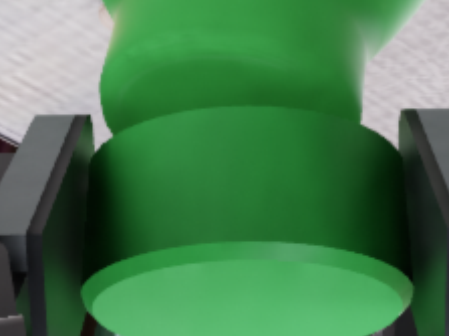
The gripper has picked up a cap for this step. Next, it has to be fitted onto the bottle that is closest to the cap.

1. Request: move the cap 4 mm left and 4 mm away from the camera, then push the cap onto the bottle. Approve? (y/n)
No. That move goes the wrong way. Tilt the cap's rear end 8° left and 8° towards the camera, pivoting on its leading end. Shift the cap 4 mm left and 4 mm towards the camera. Then slide it straight on.
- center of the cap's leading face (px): (246, 175)
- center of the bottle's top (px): (226, 123)
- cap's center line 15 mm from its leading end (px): (247, 291)
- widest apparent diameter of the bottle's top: 260 px
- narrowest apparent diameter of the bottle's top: 145 px
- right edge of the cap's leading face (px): (401, 178)
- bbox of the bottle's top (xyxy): [98, 43, 355, 193]
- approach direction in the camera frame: [0.12, -0.74, 0.66]
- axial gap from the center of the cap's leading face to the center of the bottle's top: 4 mm
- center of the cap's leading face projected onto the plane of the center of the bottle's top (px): (251, 145)
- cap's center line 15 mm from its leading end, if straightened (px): (230, 283)
